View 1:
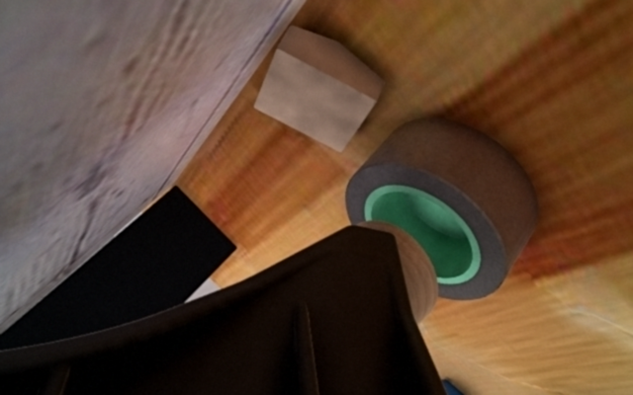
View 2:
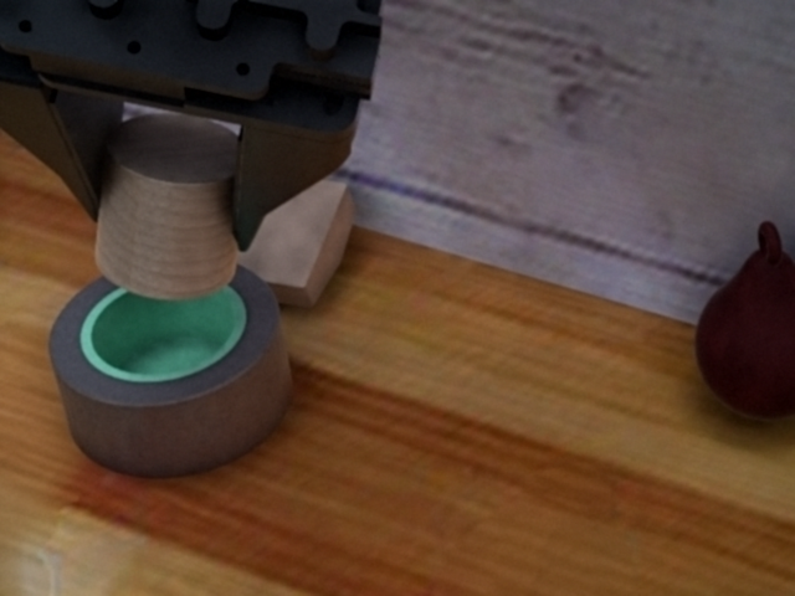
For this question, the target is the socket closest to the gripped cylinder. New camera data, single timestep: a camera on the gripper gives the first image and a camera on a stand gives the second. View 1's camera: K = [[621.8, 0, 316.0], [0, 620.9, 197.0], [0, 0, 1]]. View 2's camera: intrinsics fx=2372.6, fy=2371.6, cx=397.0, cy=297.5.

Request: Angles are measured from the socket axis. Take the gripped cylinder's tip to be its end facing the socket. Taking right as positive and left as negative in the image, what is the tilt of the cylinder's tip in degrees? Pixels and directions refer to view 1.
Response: 10°
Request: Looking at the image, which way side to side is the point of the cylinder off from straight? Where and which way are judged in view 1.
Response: Right
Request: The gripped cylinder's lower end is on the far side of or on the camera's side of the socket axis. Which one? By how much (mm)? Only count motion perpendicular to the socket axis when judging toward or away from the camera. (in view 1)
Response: 3.4 mm to the camera's side
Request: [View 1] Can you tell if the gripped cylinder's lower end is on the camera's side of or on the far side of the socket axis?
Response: camera's side
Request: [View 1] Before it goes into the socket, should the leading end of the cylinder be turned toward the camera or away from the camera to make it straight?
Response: toward
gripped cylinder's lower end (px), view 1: (389, 271)
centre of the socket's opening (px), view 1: (419, 236)
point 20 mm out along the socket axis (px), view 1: (383, 284)
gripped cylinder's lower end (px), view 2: (165, 262)
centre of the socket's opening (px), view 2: (163, 326)
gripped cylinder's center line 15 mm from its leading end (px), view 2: (172, 203)
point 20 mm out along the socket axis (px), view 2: (147, 256)
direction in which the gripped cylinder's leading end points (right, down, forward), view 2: [-0.15, 0.84, 0.53]
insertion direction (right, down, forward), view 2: [0.11, 0.77, 0.63]
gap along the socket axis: 17.8 mm
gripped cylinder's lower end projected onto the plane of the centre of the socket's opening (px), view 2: (179, 324)
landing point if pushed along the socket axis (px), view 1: (421, 229)
